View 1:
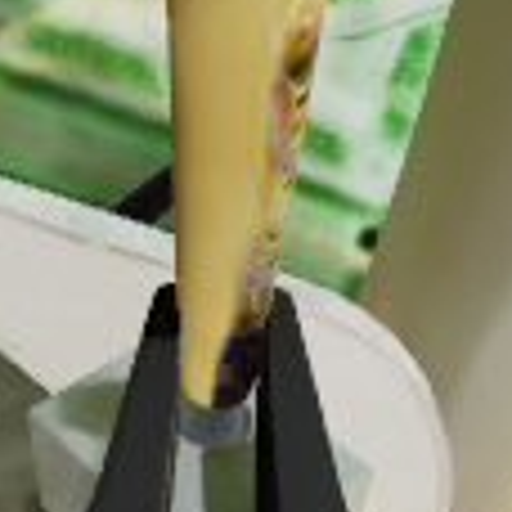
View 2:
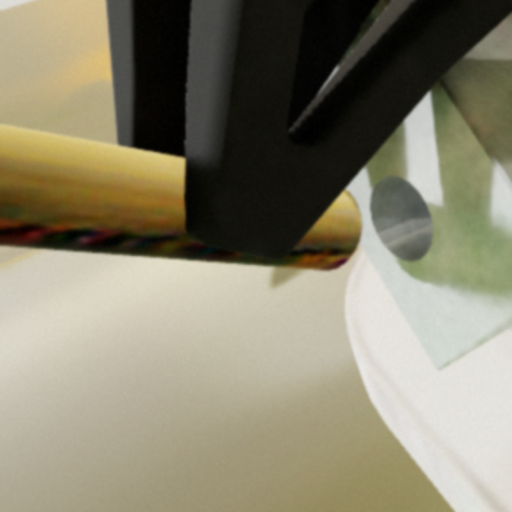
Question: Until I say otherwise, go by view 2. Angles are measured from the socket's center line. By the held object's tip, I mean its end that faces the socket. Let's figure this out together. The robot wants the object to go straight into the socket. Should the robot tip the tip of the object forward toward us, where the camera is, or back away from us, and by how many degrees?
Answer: Forward toward us, 13 degrees.

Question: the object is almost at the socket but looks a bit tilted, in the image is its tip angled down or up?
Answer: its tip is angled down.

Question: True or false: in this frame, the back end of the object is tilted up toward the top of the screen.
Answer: True

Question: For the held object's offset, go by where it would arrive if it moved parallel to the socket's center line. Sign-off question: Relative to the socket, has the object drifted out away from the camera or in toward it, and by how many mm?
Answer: In toward the camera, 1 mm

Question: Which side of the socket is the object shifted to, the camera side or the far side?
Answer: The camera side, 1 mm.

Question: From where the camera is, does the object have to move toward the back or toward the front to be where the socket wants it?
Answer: back

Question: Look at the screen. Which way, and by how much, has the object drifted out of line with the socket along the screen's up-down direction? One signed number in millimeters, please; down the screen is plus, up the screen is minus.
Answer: -2 mm

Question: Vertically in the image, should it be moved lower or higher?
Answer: Lower
